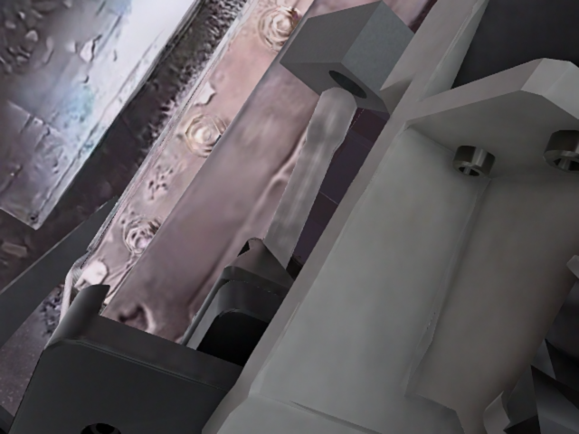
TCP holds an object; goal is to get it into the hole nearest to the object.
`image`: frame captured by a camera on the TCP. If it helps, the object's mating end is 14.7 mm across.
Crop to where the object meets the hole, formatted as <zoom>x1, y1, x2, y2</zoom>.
<zoom>240, 0, 430, 190</zoom>
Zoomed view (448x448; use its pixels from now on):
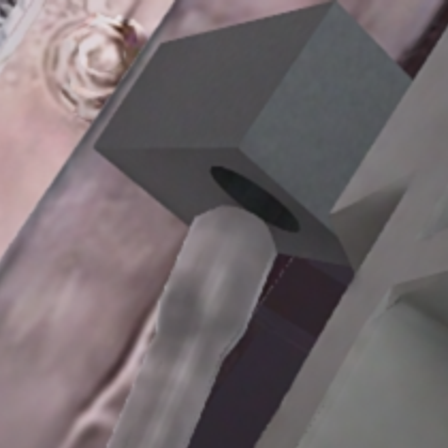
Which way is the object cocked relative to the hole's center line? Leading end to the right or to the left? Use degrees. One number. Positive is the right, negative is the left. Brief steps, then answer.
Leading end at (240, 222)
30 mm back along its center line: (173, 384)
If it were straight, that would be at (139, 373)
The difference has a component of 33.4 px to the right
At about 6.06 px/mm, that's 33.4 / 6.06 = 5.5 mm
Its rear end leans asin(5.5 / 30) = 11° that way, so its leading end points to the left
Final answer: -11
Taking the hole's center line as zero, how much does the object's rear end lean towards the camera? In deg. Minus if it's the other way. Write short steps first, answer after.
If it were straight, the object would be seen about 78° from end-on
It's seen about 65° from end-on
Its rear end leans 78 - 65 = 13° nearer to the camera, so its leading end points further from the camera
Final answer: 13
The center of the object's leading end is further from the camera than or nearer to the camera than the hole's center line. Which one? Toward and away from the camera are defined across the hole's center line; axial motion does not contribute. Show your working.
Leading end at (240, 222), hole at (254, 199)
Gap along the axis ≈ 3.4 mm
Pushed straight in, it lands at (252, 205)
Its miss has a component of 6.1 px further from the camera
Scale that way ≈ 1.47 px/mm
Offset = 6.1 / 1.47 = 4.1 mm
Final answer: Further
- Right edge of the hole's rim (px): (299, 231)
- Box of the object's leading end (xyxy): [206, 201, 275, 243]
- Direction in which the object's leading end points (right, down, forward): [0.38, -0.91, 0.15]
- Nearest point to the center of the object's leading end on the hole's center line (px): (243, 217)
